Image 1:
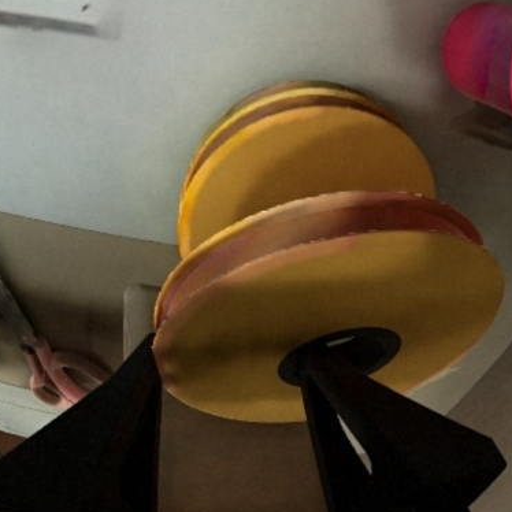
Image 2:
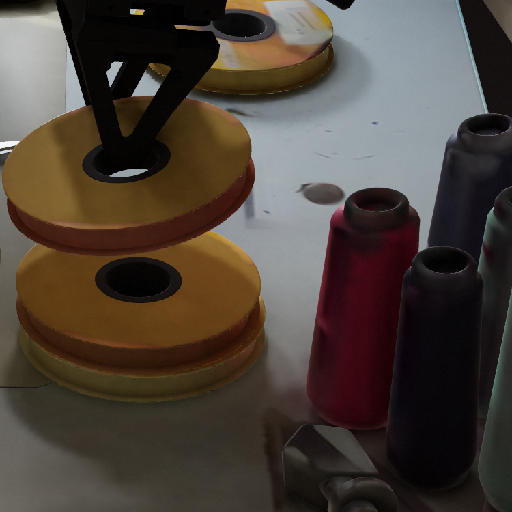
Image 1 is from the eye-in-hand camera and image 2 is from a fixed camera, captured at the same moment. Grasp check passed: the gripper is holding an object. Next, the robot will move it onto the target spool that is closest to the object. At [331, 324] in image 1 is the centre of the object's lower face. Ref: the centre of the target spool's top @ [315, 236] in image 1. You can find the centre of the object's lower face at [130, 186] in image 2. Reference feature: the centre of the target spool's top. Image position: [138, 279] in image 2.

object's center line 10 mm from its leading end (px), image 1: [337, 348]
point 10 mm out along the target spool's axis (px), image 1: [321, 250]
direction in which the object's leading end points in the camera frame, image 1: [-0.18, -0.61, 0.77]
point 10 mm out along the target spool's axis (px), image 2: [138, 261]
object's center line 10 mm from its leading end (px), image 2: [128, 168]
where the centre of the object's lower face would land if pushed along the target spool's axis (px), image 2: [128, 273]
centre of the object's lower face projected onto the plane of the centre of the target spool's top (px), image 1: [302, 243]
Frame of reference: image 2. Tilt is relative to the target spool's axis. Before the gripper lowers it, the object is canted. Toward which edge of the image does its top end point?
Left
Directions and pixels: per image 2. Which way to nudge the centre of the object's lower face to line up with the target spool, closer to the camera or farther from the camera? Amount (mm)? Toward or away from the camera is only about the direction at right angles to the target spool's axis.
4.9 mm closer
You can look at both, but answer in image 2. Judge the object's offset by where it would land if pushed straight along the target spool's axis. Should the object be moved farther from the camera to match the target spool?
No
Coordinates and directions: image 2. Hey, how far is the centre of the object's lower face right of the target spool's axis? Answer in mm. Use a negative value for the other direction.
-4.7
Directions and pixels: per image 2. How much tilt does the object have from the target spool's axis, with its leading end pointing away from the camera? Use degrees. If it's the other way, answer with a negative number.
2
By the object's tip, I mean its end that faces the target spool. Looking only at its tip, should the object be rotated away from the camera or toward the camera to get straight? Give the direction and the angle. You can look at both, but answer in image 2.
Toward the camera, 2°
